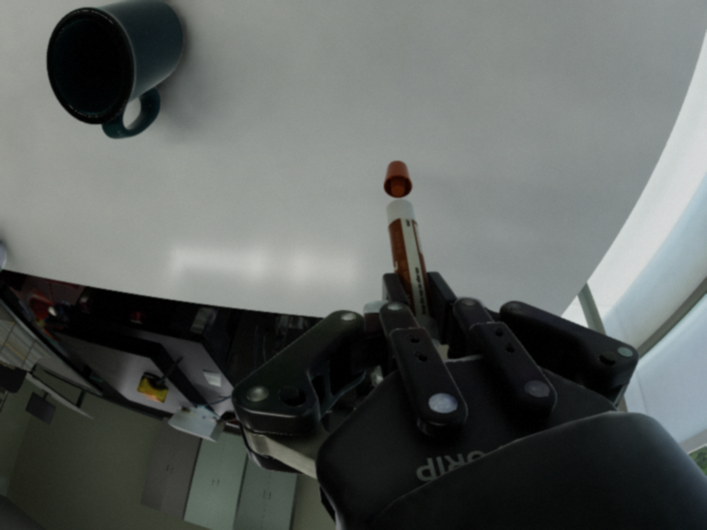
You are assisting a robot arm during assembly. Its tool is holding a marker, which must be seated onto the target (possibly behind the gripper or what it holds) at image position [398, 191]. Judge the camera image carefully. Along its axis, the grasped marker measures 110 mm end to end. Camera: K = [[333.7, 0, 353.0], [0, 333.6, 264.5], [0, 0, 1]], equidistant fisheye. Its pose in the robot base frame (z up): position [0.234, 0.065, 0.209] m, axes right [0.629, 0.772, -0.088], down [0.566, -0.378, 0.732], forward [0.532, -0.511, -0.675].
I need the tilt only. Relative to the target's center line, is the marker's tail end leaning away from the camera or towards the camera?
away
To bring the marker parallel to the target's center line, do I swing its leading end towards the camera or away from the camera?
away
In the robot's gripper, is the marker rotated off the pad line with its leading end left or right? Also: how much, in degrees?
2° right
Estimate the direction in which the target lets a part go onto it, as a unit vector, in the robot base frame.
[0.00, 0.00, -1.00]
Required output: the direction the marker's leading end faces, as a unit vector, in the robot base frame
[-0.12, -0.04, -0.99]
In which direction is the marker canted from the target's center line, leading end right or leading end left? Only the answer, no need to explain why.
left
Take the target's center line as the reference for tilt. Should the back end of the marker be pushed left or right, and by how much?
Left, 6°
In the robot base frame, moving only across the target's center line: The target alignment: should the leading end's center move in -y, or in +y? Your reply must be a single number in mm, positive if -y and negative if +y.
-0.4
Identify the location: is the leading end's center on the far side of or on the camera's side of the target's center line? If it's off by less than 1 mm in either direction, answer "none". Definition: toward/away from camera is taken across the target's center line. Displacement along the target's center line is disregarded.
far side
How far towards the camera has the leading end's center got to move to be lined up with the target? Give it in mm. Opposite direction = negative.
1.6
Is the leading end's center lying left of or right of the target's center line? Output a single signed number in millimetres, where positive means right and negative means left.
0.6
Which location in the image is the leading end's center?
(399, 209)
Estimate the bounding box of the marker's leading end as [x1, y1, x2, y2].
[385, 198, 413, 219]
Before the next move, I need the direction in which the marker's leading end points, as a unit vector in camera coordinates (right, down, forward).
[-0.02, -0.78, 0.63]
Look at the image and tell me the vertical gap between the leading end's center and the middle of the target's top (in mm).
17.1
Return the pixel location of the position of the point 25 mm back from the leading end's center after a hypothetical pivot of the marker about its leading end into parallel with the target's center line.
(400, 236)
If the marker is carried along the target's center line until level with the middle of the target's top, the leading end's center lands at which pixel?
(399, 193)
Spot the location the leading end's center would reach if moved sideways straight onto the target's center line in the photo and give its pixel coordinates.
(398, 207)
